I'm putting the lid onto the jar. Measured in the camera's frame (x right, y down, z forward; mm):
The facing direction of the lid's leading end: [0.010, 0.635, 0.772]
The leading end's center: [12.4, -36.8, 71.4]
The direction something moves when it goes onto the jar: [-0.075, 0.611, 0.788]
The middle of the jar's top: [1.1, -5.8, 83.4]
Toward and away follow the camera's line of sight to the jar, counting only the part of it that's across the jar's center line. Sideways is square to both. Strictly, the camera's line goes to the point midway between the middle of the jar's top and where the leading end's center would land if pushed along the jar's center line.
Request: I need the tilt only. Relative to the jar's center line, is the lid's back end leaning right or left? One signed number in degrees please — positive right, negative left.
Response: -5.0
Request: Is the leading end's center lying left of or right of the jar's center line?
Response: right
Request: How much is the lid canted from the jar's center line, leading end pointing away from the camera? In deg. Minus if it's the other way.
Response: -0.8
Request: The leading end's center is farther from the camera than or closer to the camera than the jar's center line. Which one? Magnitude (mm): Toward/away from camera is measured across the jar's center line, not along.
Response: farther, 18.3 mm
